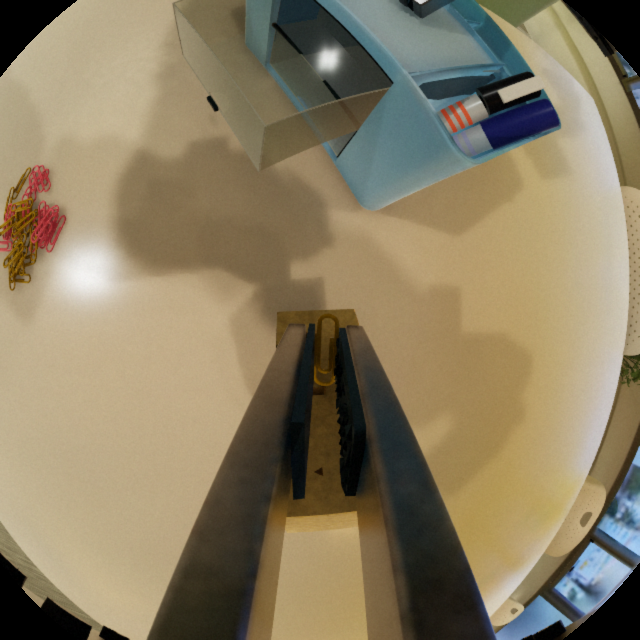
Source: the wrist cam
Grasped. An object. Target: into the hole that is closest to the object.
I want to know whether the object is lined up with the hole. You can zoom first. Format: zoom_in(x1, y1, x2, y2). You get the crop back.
zoom_in(260, 290, 370, 400)
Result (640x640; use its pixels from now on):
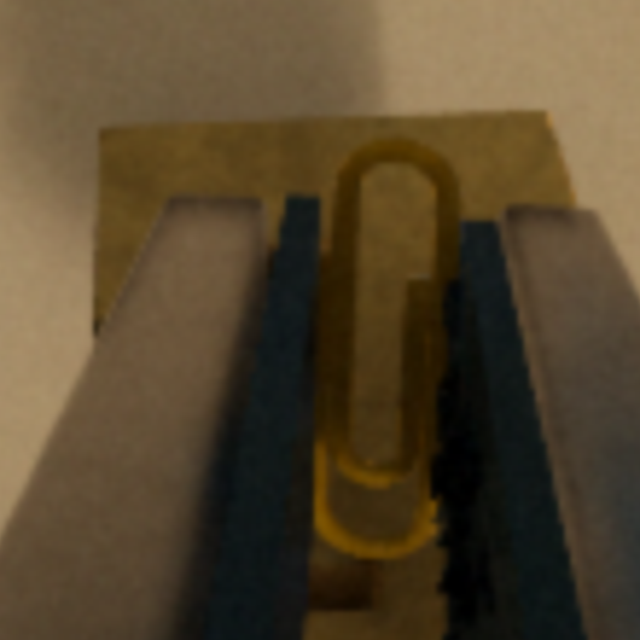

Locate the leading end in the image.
(369, 556)

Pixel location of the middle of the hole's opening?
(300, 590)

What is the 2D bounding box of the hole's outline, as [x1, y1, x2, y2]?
[214, 562, 385, 617]

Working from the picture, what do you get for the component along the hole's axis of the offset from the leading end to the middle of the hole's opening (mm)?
3 mm

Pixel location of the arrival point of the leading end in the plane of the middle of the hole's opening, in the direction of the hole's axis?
(368, 582)

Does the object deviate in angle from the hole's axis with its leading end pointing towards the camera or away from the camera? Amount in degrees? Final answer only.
Towards, 11°

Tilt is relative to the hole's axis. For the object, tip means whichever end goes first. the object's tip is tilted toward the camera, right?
yes

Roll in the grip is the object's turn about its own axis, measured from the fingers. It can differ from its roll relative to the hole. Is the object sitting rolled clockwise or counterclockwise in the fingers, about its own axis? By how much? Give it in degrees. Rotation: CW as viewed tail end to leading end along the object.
Clockwise, 9°

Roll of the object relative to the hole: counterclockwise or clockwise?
Clockwise

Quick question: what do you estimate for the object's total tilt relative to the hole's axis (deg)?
11°
